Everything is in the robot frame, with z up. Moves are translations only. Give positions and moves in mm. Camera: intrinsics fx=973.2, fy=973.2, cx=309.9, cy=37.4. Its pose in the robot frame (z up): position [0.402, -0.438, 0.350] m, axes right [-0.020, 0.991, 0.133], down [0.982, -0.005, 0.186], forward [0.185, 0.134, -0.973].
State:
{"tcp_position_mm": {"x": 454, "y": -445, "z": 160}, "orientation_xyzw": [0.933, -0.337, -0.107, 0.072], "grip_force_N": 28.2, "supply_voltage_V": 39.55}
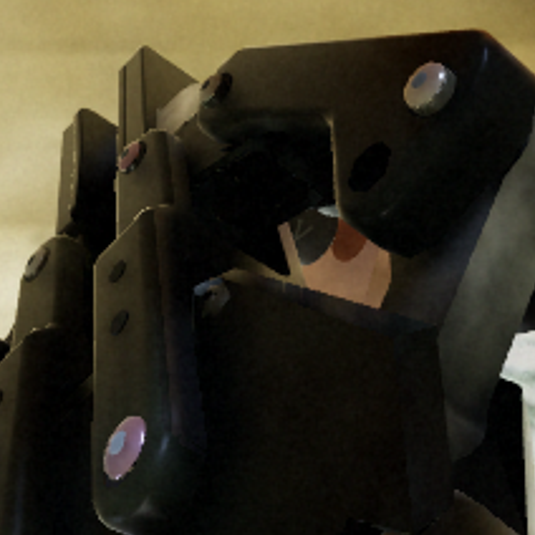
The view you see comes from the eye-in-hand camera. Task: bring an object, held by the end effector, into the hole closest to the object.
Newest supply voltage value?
39.55 V
